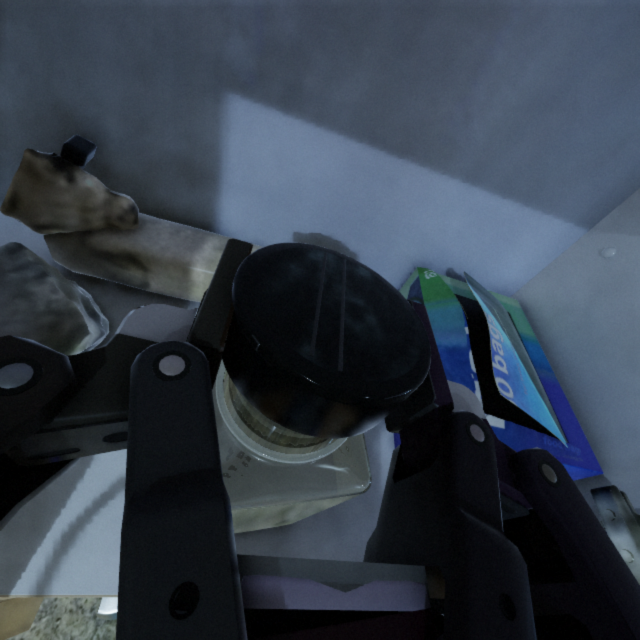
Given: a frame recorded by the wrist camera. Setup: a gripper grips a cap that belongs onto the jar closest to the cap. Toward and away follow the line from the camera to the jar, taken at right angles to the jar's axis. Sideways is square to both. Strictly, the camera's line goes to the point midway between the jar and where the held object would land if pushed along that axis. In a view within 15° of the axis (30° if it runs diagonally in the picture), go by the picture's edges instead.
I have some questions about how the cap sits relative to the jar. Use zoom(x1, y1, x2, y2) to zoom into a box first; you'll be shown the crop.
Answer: zoom(130, 210, 460, 540)
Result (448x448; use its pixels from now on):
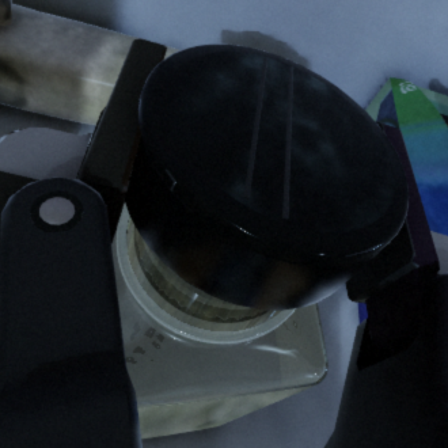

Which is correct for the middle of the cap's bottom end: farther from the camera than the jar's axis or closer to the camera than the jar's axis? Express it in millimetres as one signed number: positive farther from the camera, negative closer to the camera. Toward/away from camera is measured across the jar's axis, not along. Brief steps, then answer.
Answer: Leading end at (249, 189), jar at (237, 207)
Gap along the axis ≈ 13.7 mm
Pushed straight on, it lands at (232, 219)
Its miss has a component of 12.7 px closer to the camera
Scale that way ≈ 3.4 px/mm
Offset = 12.7 / 3.4 = 3.7 mm
Answer: -3.7

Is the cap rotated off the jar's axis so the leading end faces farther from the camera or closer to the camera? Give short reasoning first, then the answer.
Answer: If it were straight, the cap would be seen about 37° from end-on
It's seen about 46° from end-on
Its top leans 46 - 37 = 9° farther from the camera, so its leading end points closer to the camera
Answer: closer

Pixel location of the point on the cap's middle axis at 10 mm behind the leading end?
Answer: (268, 159)

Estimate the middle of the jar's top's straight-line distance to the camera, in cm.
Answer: 10.4 cm

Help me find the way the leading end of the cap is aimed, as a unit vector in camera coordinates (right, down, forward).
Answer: [-0.39, 0.68, 0.63]

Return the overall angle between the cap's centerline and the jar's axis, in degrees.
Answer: 9
